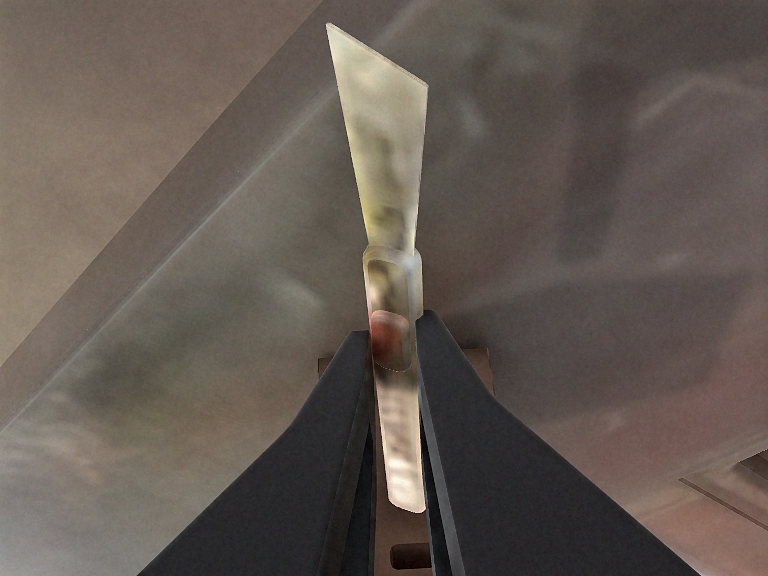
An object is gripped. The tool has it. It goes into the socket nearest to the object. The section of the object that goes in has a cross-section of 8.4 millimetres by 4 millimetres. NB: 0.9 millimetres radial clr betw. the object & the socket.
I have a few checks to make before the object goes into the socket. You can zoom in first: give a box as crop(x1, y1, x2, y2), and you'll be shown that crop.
crop(330, 396, 510, 576)
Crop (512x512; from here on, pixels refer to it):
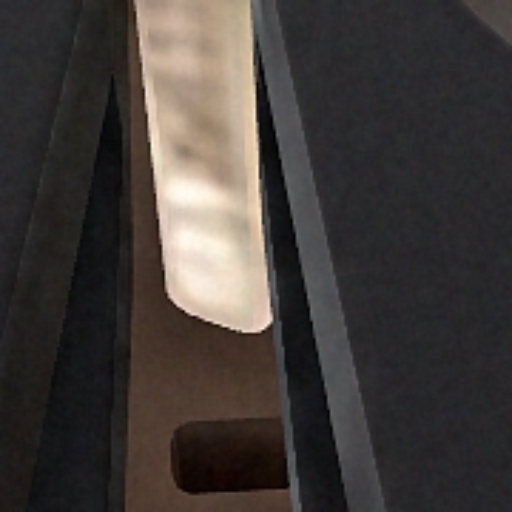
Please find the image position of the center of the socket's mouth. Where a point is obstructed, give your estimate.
[236, 455]
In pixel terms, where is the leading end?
[225, 306]
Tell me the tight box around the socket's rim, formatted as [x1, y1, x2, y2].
[169, 416, 304, 494]
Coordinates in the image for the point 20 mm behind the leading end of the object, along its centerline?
[215, 164]
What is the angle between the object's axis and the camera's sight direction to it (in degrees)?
27
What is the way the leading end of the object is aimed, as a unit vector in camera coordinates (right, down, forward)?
[0.06, 0.67, 0.74]
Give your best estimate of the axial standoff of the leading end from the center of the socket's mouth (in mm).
13.1
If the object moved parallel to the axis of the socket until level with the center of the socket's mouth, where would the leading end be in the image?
[231, 386]
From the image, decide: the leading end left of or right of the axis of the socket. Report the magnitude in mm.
0.1 mm left
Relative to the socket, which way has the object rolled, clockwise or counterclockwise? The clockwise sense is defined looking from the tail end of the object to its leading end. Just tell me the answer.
Clockwise
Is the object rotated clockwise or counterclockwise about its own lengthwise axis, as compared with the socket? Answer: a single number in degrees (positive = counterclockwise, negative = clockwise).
-23
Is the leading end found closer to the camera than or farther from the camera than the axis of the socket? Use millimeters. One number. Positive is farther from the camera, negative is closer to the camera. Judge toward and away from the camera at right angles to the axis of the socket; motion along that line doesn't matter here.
5.5
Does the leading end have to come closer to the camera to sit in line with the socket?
Yes
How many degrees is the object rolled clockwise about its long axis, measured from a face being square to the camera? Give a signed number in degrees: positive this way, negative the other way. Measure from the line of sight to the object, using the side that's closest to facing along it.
24
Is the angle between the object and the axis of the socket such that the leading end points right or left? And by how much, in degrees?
0°
